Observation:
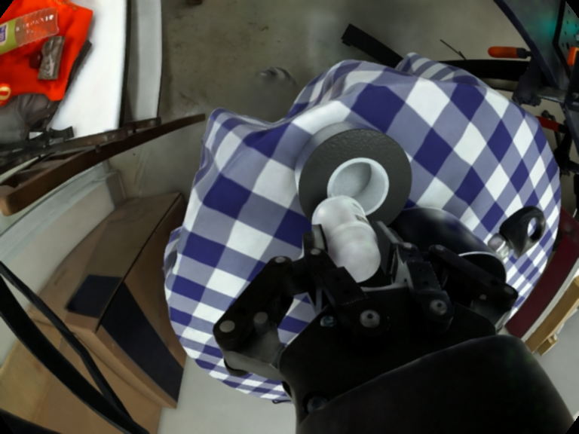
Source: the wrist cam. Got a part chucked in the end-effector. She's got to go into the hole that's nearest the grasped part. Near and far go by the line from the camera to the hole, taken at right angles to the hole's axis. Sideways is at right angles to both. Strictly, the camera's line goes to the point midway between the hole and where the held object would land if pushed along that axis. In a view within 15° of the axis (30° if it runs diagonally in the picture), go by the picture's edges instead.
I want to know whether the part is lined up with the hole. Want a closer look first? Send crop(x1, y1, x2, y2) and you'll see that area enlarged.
crop(210, 100, 430, 320)
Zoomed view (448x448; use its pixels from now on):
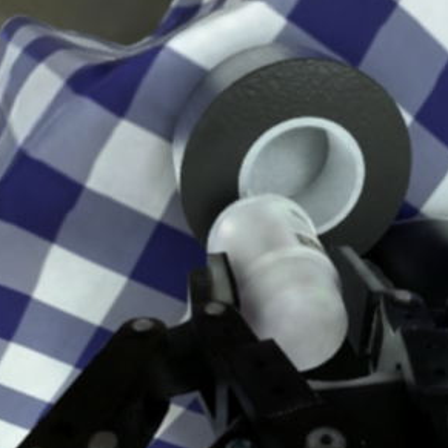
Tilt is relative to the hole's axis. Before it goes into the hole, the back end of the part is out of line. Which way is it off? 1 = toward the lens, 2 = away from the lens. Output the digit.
1
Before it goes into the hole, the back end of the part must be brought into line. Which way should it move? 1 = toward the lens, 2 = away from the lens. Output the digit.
2
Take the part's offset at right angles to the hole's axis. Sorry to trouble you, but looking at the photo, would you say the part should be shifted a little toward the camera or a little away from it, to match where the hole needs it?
toward
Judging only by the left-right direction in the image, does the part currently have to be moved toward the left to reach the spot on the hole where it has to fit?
No
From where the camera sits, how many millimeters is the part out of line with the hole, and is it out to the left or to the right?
28.7 mm, to the left
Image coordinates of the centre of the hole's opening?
(303,181)
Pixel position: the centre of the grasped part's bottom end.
(262,246)
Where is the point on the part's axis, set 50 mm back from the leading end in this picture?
(288,302)
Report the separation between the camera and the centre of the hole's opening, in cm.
21.4 cm
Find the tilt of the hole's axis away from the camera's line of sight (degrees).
30°
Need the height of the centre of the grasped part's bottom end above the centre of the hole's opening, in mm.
16.2 mm
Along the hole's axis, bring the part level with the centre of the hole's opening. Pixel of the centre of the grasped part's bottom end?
(254,227)
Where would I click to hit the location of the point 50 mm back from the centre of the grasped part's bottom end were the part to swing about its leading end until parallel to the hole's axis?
(293,324)
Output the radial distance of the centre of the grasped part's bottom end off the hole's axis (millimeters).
29.8 mm
